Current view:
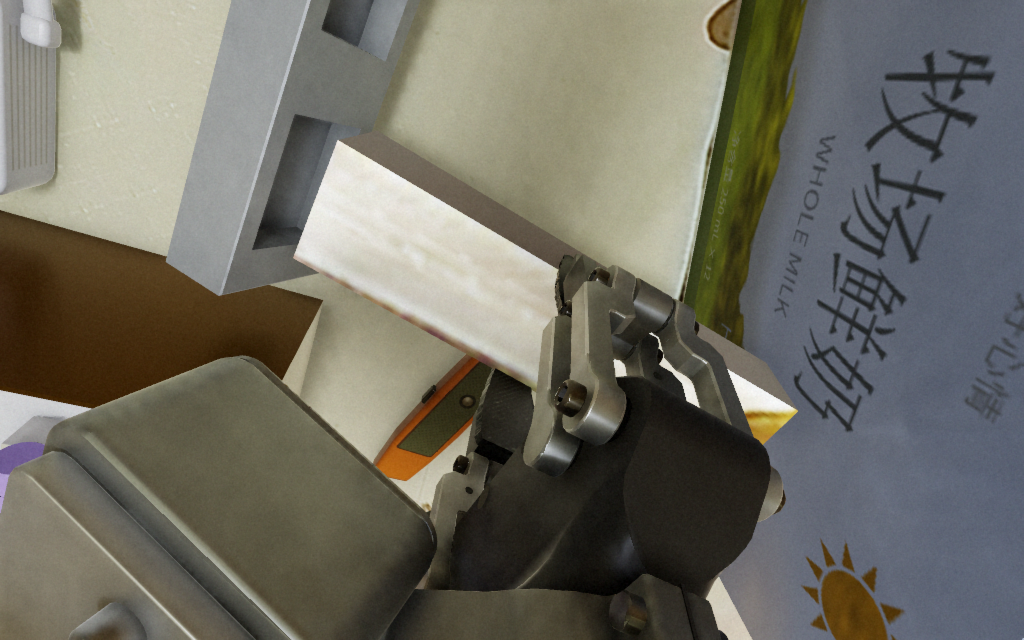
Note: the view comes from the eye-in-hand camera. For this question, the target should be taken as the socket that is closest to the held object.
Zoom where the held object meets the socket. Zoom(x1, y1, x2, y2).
zoom(230, 0, 660, 430)
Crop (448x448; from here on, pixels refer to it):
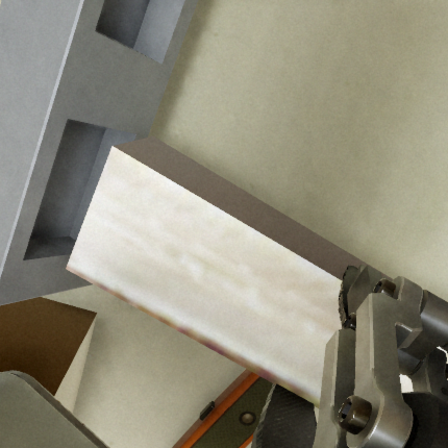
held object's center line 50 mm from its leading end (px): (235,271)
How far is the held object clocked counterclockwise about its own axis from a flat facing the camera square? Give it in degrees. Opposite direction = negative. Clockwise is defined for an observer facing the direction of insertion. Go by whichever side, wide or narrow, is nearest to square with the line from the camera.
22
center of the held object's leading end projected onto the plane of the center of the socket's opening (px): (89,187)
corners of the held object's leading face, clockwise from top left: (112,145), (153,136), (109,241), (65,268)
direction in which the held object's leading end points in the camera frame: [-0.86, -0.49, -0.12]
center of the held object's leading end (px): (110,200)
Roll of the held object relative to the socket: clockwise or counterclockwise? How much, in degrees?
counterclockwise, 6°
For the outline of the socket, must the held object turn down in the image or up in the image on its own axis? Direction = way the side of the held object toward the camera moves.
up
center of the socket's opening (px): (82,194)
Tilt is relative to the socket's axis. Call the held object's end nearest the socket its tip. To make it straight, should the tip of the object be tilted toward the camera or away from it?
The tip should be tilted 14° away from the camera.
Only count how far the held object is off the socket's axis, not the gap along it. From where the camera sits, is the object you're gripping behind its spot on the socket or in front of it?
Behind
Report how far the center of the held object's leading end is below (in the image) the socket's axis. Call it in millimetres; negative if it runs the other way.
-3
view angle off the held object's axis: 74°
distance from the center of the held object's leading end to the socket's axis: 4 mm
